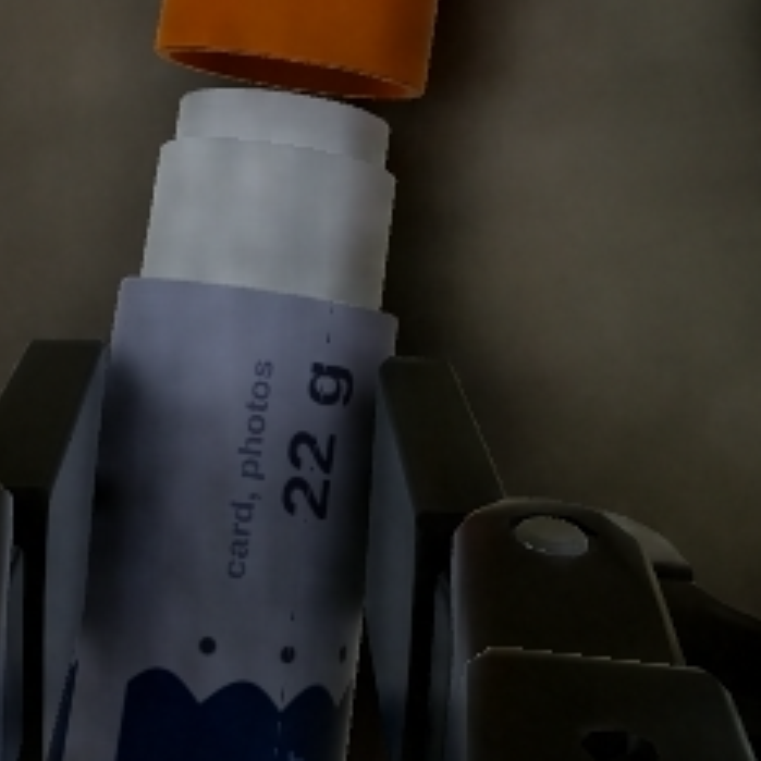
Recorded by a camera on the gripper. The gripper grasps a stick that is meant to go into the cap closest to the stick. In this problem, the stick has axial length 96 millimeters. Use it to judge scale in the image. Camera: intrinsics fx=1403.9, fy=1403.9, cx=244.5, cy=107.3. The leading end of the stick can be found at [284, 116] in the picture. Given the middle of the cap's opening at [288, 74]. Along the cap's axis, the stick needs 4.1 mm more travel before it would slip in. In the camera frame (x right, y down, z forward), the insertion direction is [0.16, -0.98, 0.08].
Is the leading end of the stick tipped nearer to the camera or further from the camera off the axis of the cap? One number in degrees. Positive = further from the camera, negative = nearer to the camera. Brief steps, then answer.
If it were straight, the stick would be seen about 85° from end-on
It's seen about 78° from end-on
Its tail end leans 85 - 78 = 7° nearer to the camera, so its leading end points further from the camera
So: 7

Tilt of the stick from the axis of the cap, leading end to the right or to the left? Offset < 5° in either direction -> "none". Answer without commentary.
none

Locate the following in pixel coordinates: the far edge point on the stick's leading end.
[281, 136]

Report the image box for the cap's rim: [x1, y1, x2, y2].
[168, 50, 408, 96]

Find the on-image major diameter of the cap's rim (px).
242 px

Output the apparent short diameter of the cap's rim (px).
27 px

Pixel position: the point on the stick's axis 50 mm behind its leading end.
[210, 648]

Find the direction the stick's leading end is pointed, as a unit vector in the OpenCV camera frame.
[0.14, -0.97, 0.21]

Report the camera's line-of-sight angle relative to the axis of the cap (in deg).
84°

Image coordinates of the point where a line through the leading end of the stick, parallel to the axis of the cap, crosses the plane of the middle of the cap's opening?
[291, 75]

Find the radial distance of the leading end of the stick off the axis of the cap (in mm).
0.3 mm

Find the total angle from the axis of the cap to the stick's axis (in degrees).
7°
